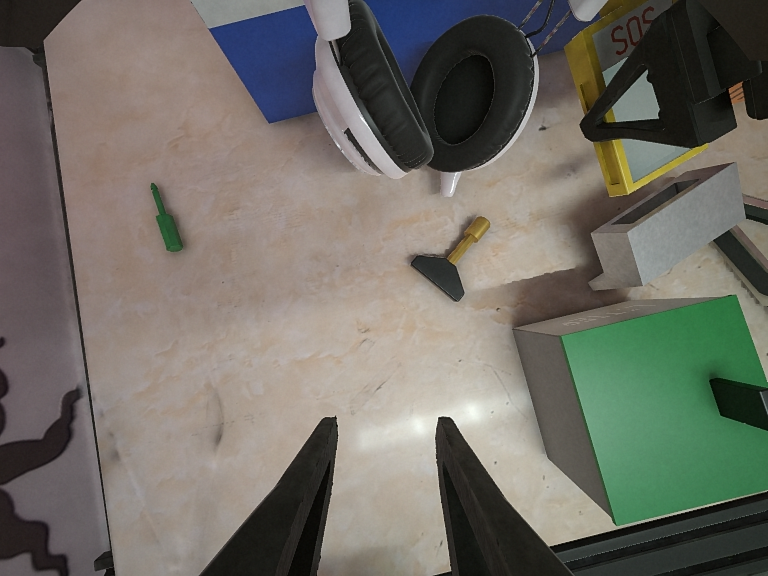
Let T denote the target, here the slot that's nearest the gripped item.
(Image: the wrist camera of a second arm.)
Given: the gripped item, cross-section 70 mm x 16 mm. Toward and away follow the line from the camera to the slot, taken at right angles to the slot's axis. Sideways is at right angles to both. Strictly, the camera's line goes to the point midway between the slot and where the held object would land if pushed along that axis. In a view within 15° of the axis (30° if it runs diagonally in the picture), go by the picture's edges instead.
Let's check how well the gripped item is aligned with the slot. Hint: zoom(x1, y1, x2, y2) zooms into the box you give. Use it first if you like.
zoom(418, 0, 768, 350)
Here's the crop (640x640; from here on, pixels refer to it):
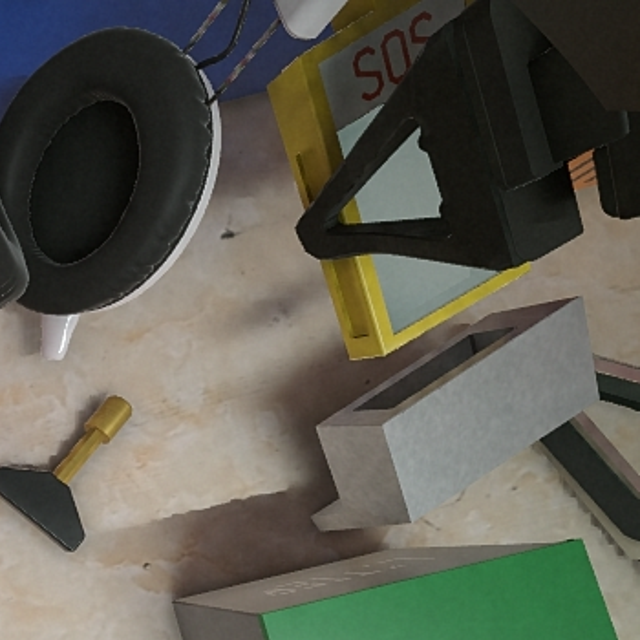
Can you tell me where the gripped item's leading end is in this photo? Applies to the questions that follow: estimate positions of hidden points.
[436, 317]
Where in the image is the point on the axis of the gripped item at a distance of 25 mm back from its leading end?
[423, 262]
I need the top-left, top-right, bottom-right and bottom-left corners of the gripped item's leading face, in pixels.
[348, 361], [485, 281], [533, 269], [384, 356]
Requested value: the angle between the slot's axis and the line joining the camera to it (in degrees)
70
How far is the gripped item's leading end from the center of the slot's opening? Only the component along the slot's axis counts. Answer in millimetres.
23 mm
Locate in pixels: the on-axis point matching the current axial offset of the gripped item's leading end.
[420, 322]
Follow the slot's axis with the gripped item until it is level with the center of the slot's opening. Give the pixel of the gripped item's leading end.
[448, 365]
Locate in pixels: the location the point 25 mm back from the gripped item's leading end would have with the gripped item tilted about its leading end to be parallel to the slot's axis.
[423, 263]
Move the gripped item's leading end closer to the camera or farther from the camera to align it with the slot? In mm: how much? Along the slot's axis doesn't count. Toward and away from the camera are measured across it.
Unclear from this view: somewhere between 5 mm closer and 6 mm farther. A closer look or another angle would help.
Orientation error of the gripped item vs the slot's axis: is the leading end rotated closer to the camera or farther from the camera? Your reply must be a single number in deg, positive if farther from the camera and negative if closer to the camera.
-1
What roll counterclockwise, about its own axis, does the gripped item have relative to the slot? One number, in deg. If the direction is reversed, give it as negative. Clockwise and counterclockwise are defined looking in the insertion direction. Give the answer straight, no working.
-4
